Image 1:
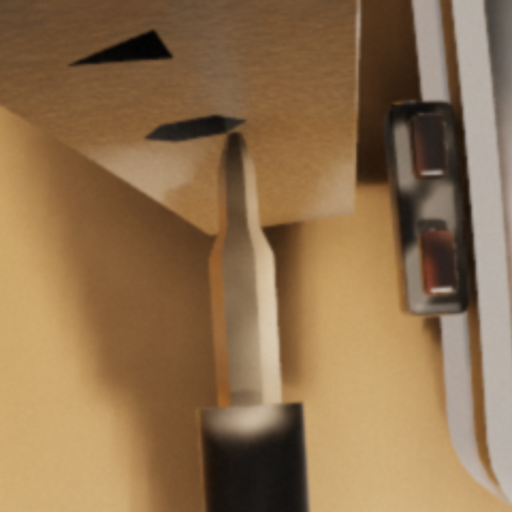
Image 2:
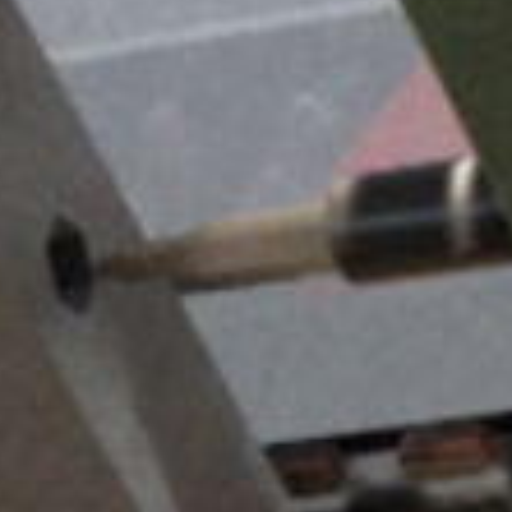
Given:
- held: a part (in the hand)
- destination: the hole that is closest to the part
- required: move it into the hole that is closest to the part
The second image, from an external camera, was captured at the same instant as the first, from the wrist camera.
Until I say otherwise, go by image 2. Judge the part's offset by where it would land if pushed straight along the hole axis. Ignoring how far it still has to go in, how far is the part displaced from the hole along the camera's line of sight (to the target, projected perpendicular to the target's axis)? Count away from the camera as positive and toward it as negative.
+3.2 mm

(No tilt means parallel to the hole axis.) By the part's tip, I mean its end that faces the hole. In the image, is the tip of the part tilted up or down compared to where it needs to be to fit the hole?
up

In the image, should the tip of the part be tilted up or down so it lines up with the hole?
down

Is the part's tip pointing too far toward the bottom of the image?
No

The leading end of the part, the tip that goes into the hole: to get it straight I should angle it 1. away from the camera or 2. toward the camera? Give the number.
2
